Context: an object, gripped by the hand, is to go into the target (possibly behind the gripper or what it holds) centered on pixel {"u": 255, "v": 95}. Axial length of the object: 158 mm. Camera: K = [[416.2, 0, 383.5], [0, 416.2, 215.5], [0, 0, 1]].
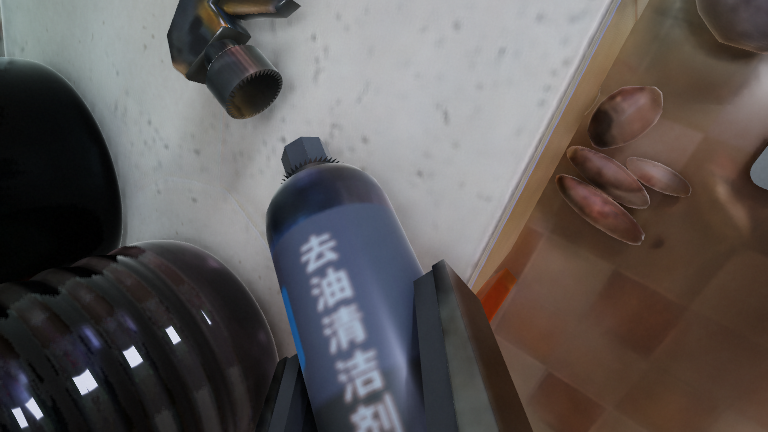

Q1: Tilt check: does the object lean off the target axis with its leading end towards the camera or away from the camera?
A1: away
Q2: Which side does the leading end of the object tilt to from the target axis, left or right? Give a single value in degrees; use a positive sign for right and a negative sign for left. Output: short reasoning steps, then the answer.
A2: Leading end at (304, 153)
50 mm back along its center line: (339, 247)
If it were straight, that would be at (377, 240)
The difference has a component of 32.2 px left
At about 2.52 px/mm, that's 32.2 / 2.52 = 12.8 mm
Its rear end leans asin(12.8 / 50) = 15° that way, so its leading end points right
So: 15
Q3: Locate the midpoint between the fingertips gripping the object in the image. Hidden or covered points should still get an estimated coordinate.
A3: (374, 329)
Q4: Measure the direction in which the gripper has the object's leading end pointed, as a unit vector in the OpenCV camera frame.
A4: [-0.36, -0.79, 0.50]
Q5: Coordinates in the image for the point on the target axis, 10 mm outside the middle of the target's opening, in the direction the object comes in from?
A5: (268, 111)
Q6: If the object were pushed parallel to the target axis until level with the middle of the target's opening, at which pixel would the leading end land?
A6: (255, 95)
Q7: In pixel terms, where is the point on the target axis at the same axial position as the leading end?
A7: (304, 153)
